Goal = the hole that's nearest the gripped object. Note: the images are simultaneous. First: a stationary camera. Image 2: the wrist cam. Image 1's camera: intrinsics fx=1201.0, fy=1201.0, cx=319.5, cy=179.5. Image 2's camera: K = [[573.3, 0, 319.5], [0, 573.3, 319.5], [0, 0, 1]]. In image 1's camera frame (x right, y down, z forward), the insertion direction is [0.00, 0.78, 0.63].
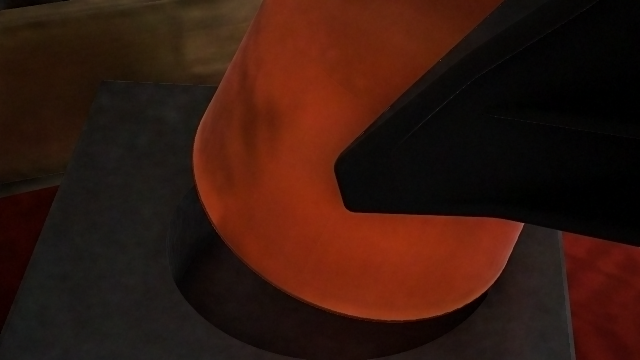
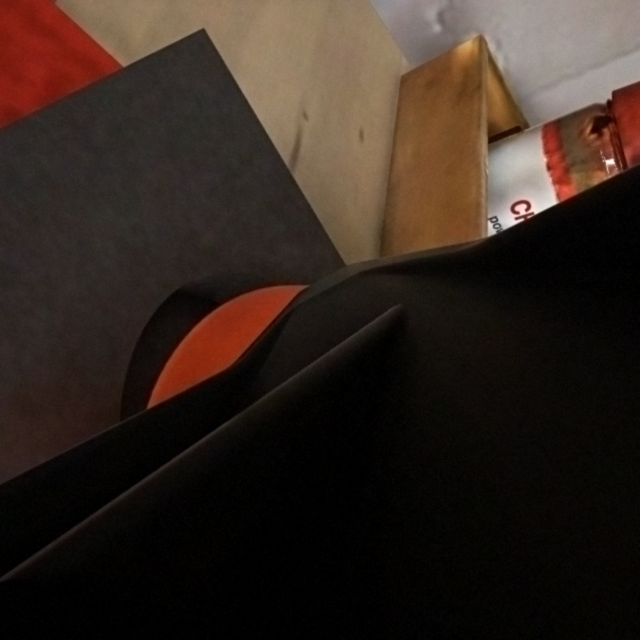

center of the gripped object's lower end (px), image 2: [304, 451]
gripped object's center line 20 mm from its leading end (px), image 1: [384, 121]
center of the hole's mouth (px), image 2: [262, 426]
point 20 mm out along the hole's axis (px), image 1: [334, 166]
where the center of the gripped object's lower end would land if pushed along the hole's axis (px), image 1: [355, 224]
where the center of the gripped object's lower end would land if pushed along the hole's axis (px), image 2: [264, 456]
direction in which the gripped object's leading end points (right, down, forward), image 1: [-0.27, 0.64, 0.72]
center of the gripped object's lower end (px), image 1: [356, 183]
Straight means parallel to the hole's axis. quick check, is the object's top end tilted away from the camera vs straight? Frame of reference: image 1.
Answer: no
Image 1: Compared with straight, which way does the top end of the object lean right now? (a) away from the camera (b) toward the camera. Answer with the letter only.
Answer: b
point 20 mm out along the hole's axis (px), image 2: [331, 416]
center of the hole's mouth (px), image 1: [333, 236]
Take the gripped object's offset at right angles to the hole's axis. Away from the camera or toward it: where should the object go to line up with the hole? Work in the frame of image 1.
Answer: Toward it
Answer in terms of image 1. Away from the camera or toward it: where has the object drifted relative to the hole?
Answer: Away from it
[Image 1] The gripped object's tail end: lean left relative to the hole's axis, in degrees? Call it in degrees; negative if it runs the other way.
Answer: -15
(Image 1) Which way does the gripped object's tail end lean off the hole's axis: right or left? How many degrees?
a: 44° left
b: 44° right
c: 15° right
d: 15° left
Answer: c
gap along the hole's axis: 12 mm
